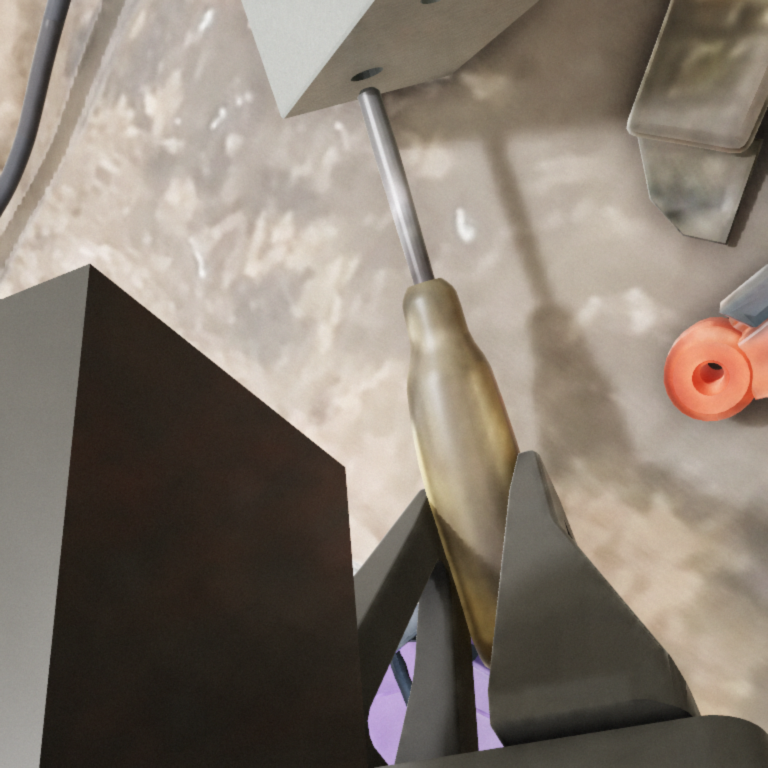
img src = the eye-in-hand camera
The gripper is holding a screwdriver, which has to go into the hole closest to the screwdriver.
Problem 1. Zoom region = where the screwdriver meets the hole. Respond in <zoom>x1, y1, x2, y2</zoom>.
<zoom>220, 20, 440, 240</zoom>
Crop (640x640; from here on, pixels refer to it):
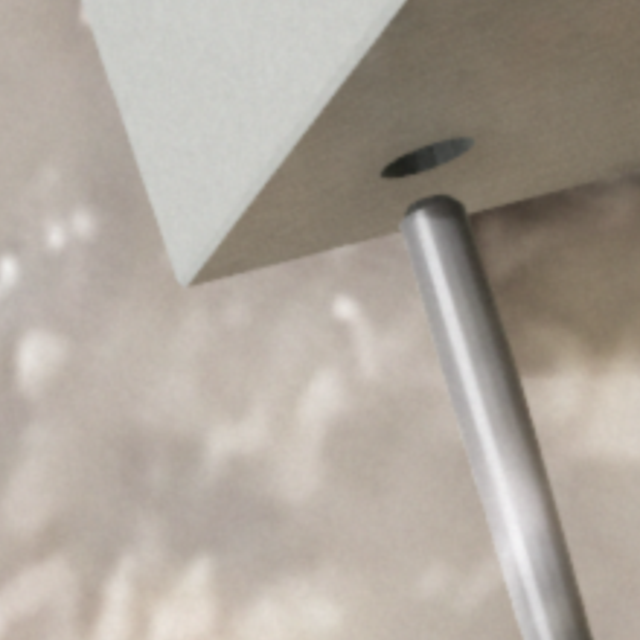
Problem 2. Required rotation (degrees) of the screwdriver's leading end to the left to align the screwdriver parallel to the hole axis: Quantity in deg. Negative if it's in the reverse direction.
1
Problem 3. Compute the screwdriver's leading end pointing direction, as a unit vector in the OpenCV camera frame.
[-0.30, -0.95, -0.03]
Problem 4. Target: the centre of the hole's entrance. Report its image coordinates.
(427,158)
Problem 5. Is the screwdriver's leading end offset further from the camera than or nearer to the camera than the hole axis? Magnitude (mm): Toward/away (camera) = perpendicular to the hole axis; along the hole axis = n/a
0.3 mm nearer
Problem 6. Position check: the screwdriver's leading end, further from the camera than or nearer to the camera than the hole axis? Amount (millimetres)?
0.3 mm nearer
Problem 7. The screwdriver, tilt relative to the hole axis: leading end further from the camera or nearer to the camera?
Further
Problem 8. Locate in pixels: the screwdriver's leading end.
(428,202)
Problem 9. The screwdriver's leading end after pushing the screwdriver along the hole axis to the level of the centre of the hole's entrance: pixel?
(414,161)
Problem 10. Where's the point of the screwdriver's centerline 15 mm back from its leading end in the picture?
(497,426)
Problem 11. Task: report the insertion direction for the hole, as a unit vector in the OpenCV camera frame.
[-0.32, -0.94, -0.10]
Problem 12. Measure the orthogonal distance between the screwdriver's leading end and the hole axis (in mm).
0.9
